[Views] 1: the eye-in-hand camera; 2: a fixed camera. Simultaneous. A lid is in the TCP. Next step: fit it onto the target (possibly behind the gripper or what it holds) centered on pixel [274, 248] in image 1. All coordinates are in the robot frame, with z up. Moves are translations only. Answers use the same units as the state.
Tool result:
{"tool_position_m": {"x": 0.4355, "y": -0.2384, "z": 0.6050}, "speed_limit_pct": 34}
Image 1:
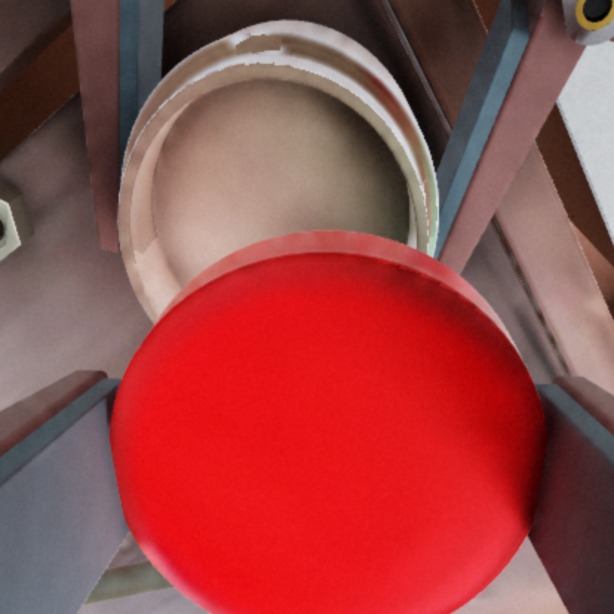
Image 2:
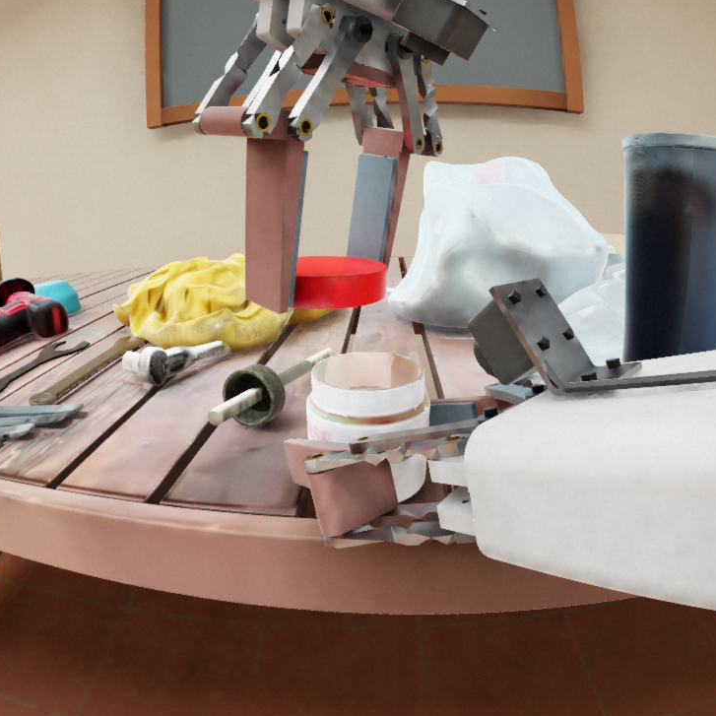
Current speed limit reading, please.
34%

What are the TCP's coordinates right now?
{"x": 0.4355, "y": -0.2384, "z": 0.6050}
